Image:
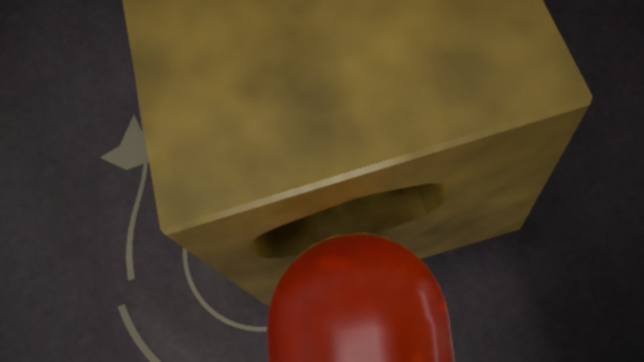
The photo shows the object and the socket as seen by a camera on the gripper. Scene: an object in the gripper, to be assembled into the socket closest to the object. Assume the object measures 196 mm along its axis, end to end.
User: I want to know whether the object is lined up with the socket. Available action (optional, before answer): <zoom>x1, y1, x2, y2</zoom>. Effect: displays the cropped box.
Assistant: <zoom>180, 22, 520, 362</zoom>
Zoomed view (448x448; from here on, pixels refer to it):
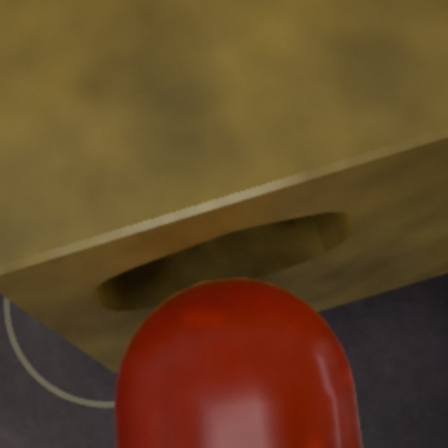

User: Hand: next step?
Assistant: Swing the object's tail end 12° right, pivoting on its leading end. Then push it straight in.
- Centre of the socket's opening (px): (224, 264)
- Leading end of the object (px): (225, 282)
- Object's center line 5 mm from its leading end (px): (229, 340)
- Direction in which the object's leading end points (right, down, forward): [-0.06, -0.94, 0.35]
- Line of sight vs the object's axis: 75°
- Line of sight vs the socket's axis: 72°
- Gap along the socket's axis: 1.4 mm
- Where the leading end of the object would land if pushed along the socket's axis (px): (220, 266)
